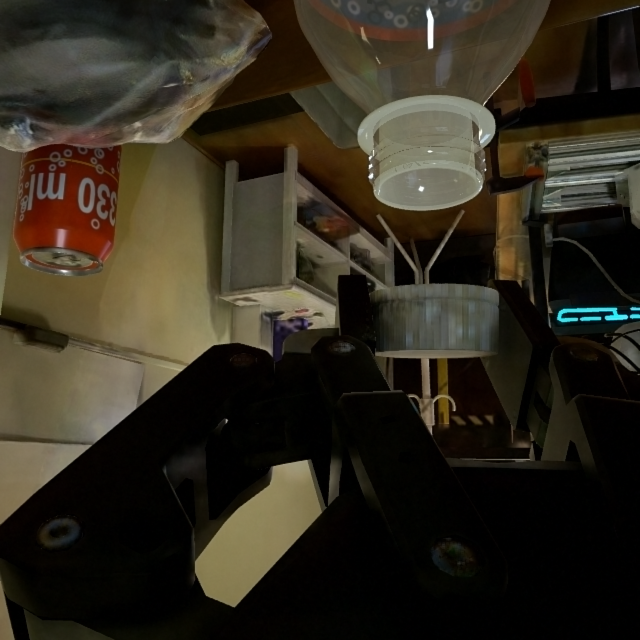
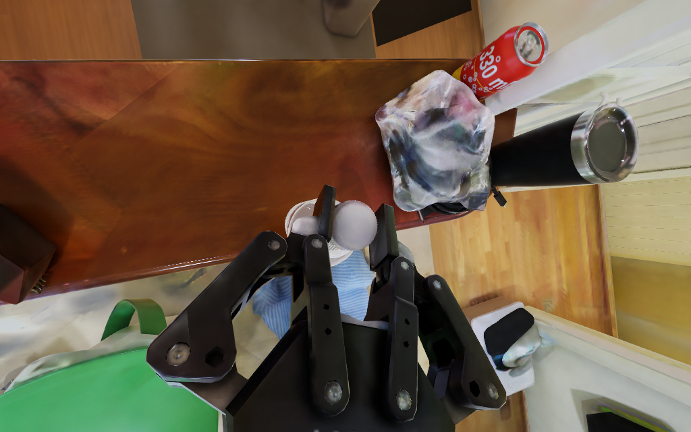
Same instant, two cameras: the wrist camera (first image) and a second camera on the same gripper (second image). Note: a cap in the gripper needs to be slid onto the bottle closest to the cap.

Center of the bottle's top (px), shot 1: (427, 190)
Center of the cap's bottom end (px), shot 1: (432, 294)
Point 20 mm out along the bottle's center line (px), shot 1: (430, 272)
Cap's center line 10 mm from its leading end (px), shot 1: (433, 335)
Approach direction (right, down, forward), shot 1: [0.01, -0.97, 0.22]
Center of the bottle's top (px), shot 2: (338, 239)
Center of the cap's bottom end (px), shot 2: (346, 226)
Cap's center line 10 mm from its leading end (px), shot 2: (351, 225)
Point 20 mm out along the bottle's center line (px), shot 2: (345, 242)
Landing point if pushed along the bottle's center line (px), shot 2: (338, 224)
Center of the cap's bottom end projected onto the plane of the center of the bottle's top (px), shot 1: (430, 207)

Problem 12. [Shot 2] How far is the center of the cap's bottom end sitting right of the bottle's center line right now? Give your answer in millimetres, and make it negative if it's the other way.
0.5

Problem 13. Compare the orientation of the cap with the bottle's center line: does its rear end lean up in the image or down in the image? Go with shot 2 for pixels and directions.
Up

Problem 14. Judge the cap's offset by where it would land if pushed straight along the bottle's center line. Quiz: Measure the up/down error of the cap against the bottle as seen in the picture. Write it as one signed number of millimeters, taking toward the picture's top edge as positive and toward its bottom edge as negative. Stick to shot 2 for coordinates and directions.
+10.6 mm

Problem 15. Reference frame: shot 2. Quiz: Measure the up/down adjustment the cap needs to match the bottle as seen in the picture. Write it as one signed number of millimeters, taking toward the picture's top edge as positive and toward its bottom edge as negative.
-10.6 mm

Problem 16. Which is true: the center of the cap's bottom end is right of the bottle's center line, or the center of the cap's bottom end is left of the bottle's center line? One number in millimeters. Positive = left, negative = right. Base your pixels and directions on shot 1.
-0.5
